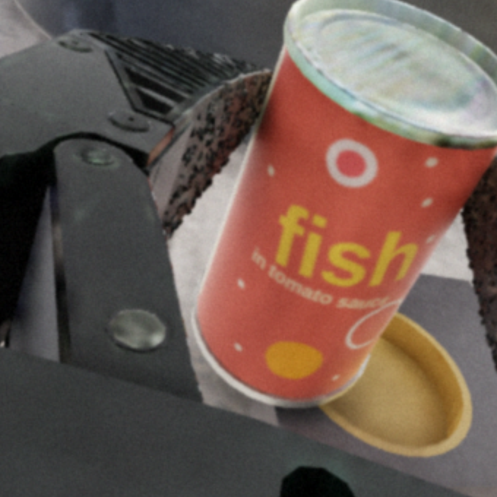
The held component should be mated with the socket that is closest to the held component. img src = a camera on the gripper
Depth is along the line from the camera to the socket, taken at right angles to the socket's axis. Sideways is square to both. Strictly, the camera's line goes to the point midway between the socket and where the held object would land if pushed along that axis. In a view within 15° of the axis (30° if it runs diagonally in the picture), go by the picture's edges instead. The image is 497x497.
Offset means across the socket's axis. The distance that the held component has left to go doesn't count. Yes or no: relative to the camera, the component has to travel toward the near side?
No

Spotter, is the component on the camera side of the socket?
Yes

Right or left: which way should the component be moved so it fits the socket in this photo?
right

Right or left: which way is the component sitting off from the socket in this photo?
left

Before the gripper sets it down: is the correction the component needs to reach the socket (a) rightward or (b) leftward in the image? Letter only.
a

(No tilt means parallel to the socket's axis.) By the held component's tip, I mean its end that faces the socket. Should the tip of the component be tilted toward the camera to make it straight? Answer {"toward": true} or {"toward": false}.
{"toward": true}

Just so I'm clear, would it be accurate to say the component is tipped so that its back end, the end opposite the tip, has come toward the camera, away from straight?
Yes
